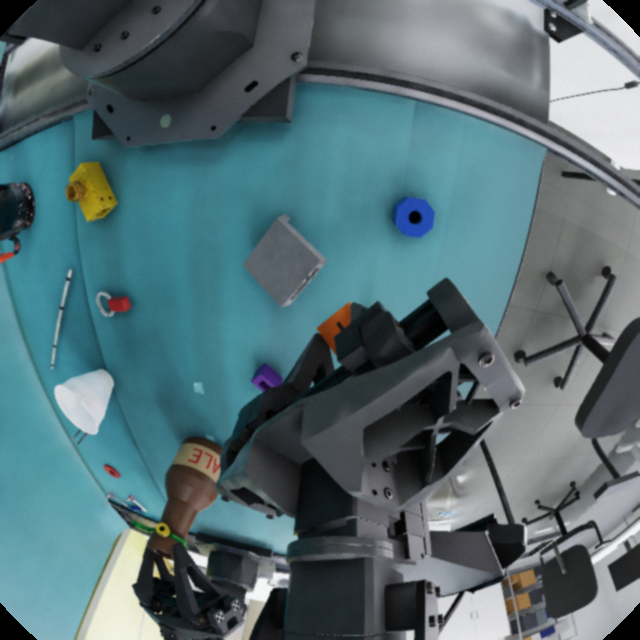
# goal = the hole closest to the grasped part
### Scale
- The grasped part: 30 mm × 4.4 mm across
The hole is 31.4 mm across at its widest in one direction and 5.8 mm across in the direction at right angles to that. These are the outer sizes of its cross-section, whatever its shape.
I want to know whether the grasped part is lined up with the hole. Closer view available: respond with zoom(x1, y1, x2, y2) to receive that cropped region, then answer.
zoom(250, 250, 350, 350)
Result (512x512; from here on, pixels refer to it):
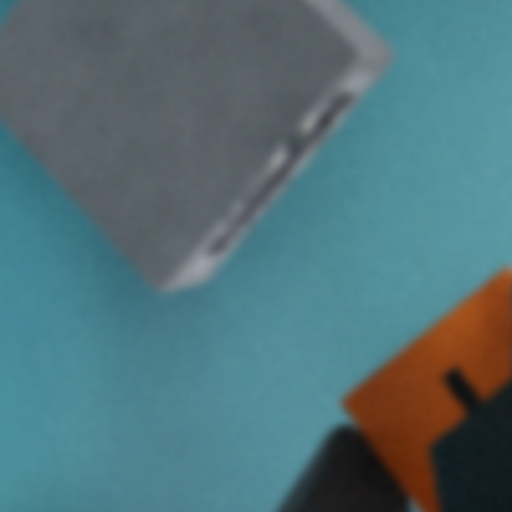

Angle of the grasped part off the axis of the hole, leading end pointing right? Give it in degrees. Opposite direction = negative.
7

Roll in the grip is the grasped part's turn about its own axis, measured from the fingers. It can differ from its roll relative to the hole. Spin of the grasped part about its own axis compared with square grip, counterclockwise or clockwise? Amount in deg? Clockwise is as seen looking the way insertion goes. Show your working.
Across its leading end, its midline runs from [342, 399] to [509, 265]
Square in the fingers, that would run from [347, 398] to [506, 266]
So it's rolled about 7° clockwise
Answer: 7 degrees clockwise

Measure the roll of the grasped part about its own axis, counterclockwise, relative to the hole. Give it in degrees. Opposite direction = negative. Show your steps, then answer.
Across its leading end, its midline runs from [342, 399] to [509, 265]
Matched to the hole, that would run from [348, 398] to [505, 266]
So it's rolled about 8° clockwise
Answer: -8
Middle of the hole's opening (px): [278, 175]
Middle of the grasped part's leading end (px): [425, 334]
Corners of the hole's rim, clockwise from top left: [340, 92], [357, 92], [221, 252], [202, 256]
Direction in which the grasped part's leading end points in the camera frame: [-0.59, -0.79, 0.14]
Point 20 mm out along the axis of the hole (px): [376, 276]

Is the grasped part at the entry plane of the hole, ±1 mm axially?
No
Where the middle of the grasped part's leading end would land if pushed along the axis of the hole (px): [275, 178]
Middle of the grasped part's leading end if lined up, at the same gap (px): [428, 330]
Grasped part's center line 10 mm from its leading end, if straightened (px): [475, 387]
